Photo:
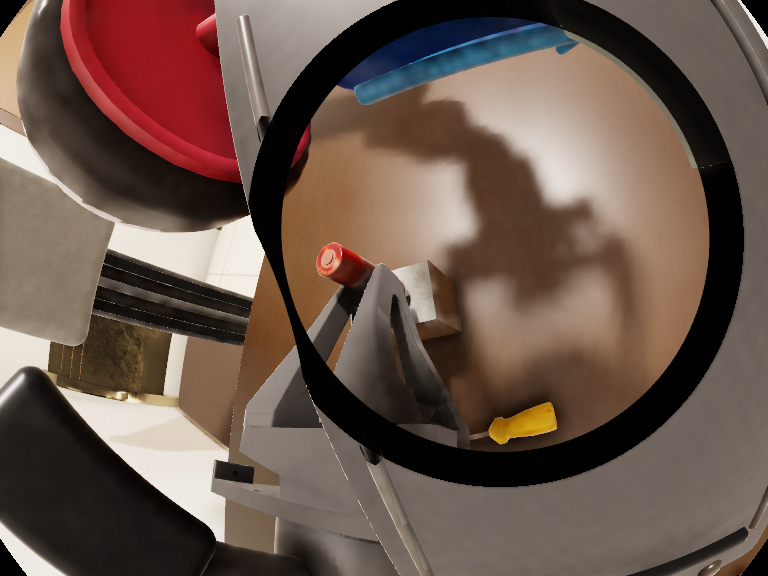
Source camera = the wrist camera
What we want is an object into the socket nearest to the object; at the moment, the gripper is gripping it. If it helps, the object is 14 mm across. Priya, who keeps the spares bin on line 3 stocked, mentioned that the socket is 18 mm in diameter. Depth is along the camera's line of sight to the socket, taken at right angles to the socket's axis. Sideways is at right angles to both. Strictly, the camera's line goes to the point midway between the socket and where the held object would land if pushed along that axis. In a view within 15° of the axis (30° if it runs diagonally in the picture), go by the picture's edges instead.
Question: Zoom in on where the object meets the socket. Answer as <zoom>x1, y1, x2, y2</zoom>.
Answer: <zoom>310, 230, 430, 350</zoom>
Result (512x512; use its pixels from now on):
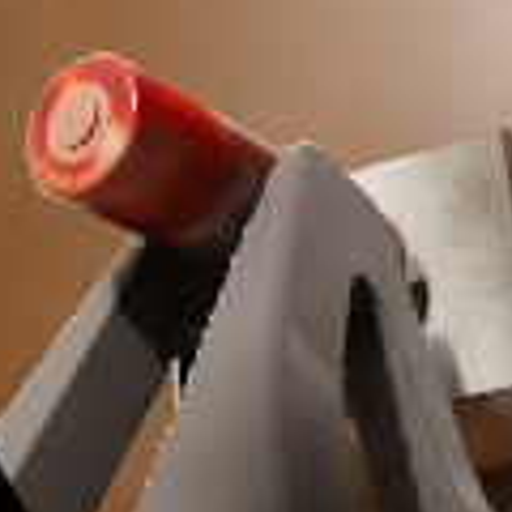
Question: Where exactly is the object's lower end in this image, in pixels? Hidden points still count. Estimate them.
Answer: [357, 266]
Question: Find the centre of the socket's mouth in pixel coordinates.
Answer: [362, 305]
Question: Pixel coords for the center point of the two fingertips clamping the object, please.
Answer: [268, 196]
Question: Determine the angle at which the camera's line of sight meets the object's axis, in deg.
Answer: 35
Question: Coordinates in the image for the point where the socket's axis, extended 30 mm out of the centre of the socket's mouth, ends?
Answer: [229, 240]
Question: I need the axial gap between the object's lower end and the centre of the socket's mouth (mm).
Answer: 5.7
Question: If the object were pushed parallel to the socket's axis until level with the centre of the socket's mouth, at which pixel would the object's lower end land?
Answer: [378, 277]
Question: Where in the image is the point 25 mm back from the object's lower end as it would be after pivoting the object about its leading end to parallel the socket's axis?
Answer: [245, 206]
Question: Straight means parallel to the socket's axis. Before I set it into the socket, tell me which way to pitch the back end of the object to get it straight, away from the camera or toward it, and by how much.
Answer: Toward the camera by 4°
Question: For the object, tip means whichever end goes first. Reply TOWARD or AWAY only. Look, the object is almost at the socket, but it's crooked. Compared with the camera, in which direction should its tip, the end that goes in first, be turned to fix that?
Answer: AWAY
